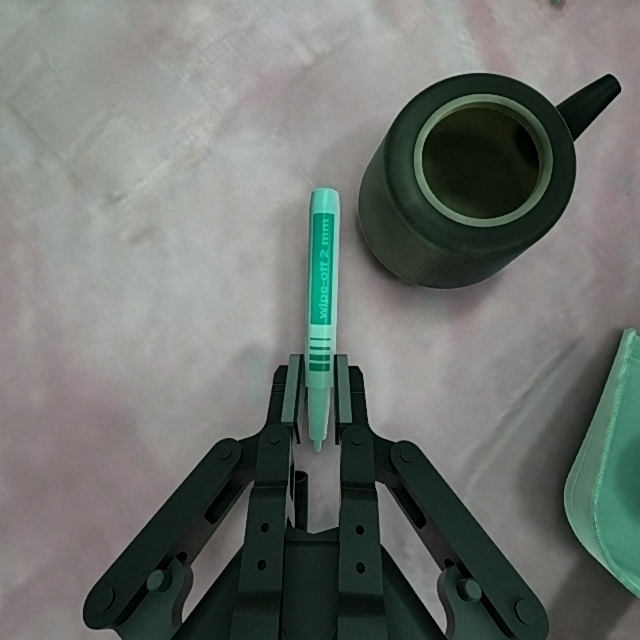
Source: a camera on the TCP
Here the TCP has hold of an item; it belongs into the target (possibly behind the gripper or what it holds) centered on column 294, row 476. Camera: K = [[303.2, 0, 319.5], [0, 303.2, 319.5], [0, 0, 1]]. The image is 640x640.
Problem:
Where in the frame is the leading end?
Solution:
(317, 451)

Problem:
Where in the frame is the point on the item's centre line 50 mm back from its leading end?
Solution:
(320, 360)

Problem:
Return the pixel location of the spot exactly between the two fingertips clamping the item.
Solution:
(319, 376)

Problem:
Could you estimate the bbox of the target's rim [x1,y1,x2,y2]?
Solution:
[283, 471, 304, 481]

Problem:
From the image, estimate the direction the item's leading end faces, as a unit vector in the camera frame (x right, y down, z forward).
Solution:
[-0.03, 1.00, 0.05]

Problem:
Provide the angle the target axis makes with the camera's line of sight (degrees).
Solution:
66 degrees

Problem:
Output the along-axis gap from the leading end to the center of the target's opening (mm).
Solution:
16.7 mm

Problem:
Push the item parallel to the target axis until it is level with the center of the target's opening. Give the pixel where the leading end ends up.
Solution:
(318, 482)

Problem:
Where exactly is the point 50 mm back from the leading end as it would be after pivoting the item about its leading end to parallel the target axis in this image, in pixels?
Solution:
(315, 359)

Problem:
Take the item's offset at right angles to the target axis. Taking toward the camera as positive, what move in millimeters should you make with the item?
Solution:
-9.1 mm

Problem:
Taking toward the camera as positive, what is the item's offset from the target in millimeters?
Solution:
9.1 mm

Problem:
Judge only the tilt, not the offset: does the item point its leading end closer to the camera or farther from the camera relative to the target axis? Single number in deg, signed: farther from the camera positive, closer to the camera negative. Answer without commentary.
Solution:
6

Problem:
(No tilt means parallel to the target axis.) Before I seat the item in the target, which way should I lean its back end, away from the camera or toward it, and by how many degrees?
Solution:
Away from the camera, by 6 degrees.

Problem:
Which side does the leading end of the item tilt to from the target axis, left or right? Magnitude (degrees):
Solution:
Left, 3 degrees
